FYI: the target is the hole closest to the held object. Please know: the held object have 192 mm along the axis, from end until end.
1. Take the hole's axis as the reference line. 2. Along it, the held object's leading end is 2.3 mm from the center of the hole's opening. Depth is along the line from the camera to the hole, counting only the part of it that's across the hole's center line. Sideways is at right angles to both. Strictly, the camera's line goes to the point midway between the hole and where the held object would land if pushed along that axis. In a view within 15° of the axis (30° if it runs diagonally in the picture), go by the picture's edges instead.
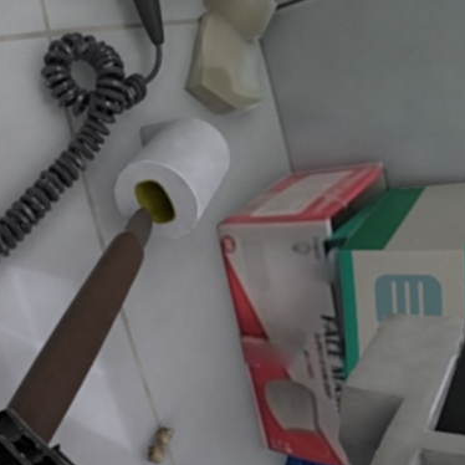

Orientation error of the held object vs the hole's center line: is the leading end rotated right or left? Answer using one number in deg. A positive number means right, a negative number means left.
-5

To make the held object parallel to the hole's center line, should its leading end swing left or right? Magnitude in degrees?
Right, 5°

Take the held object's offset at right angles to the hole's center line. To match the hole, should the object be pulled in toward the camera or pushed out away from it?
Pulled in

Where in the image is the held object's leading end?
(148, 213)

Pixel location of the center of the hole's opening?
(155, 202)

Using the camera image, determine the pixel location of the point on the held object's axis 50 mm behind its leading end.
(110, 282)

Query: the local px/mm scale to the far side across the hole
1.6

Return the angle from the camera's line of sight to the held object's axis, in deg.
40°

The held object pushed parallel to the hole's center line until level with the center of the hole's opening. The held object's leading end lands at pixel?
(150, 211)

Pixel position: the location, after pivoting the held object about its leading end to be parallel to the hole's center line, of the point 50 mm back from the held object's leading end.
(98, 277)
